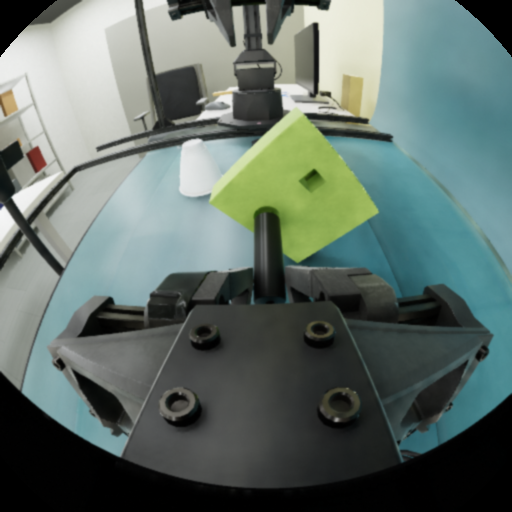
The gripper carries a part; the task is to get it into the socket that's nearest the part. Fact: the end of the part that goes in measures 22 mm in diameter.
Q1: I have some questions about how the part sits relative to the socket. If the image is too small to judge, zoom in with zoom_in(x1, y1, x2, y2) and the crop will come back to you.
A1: zoom_in(180, 170, 340, 330)
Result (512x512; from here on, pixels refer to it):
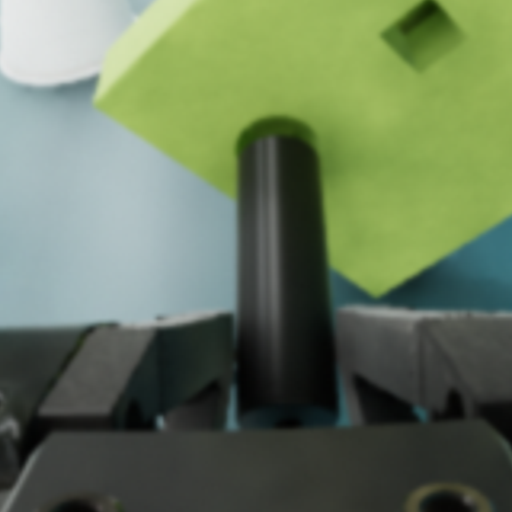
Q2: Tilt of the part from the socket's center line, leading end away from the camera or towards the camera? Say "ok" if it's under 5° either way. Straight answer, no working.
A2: Towards
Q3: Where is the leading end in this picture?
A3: (278, 162)
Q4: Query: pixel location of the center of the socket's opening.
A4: (277, 149)
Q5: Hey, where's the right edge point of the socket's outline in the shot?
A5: (320, 147)
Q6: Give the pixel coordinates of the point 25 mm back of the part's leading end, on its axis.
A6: (281, 239)
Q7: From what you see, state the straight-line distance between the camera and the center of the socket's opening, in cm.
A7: 19.6 cm
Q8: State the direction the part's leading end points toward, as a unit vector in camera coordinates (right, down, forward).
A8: [0.00, -0.84, 0.55]
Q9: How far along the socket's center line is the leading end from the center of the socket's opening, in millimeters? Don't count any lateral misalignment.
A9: 8.0 mm
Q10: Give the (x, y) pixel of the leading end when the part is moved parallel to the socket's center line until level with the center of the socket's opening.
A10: (277, 143)
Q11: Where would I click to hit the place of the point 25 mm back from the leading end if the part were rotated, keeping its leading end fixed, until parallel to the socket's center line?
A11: (282, 230)
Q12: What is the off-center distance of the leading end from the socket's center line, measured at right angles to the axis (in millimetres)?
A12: 2.3
